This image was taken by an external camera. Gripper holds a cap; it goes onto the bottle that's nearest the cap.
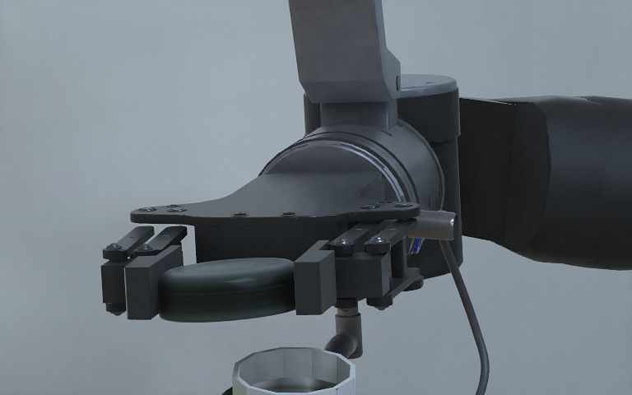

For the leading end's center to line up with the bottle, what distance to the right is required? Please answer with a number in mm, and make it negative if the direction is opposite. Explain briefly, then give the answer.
Leading end at (232, 310), bottle at (294, 370)
Gap along the axis ≈ 16.8 mm
Pushed straight on, it lands at (233, 365)
Its miss has a component of 61.0 px to the left
Scale that way ≈ 3.5 px/mm
Offset = 61.0 / 3.5 = 17.4 mm
Answer: 17.4
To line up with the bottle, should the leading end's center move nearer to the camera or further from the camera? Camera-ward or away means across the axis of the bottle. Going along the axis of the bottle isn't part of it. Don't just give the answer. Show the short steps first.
Leading end at (232, 310), bottle at (294, 370)
Gap along the axis ≈ 16.8 mm
Pushed straight on, it lands at (233, 365)
Its miss has a component of 5.6 px further from the camera
Scale that way ≈ 1.36 px/mm
Offset = 5.6 / 1.36 = 4.1 mm
Answer: Nearer
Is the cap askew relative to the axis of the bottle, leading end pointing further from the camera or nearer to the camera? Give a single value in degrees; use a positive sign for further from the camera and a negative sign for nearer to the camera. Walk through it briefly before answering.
If it were straight, the cap would be seen about 68° from end-on
It's seen about 82° from end-on
Its upper end leans 82 - 68 = 14° further from the camera, so its leading end points nearer to the camera
Answer: -14
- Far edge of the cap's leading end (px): (234, 301)
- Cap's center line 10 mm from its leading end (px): (229, 276)
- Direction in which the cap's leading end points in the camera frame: [0.09, 0.99, 0.09]
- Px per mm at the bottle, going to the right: 3.5
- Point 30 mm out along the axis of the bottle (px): (293, 271)
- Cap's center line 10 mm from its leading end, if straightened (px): (231, 278)
